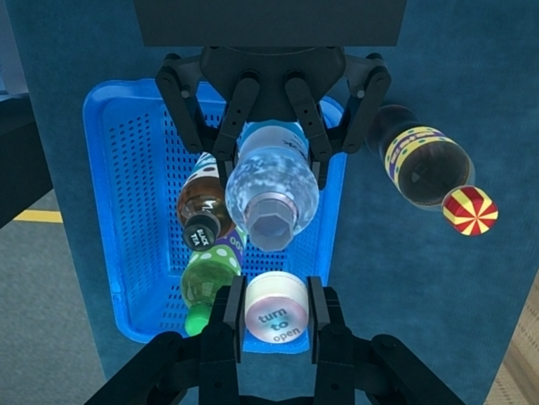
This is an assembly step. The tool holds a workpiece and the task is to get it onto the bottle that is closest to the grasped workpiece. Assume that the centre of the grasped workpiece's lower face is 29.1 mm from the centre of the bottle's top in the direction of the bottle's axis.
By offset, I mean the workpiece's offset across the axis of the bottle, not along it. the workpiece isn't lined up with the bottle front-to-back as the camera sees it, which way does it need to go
forward, toward the camera
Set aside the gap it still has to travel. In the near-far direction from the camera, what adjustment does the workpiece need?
Move it nearer the camera.
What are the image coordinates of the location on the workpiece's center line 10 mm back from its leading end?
(276, 310)
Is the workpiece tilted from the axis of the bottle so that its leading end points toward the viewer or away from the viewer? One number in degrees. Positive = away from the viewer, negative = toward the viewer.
0
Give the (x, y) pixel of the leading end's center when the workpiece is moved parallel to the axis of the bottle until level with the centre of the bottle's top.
(276, 261)
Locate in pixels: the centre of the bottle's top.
(270, 232)
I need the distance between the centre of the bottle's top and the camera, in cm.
20.3 cm
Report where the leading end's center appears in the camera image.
(276, 296)
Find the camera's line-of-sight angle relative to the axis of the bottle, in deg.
31 degrees
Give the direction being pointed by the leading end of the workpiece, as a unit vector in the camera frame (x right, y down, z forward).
[0.02, -0.44, 0.90]
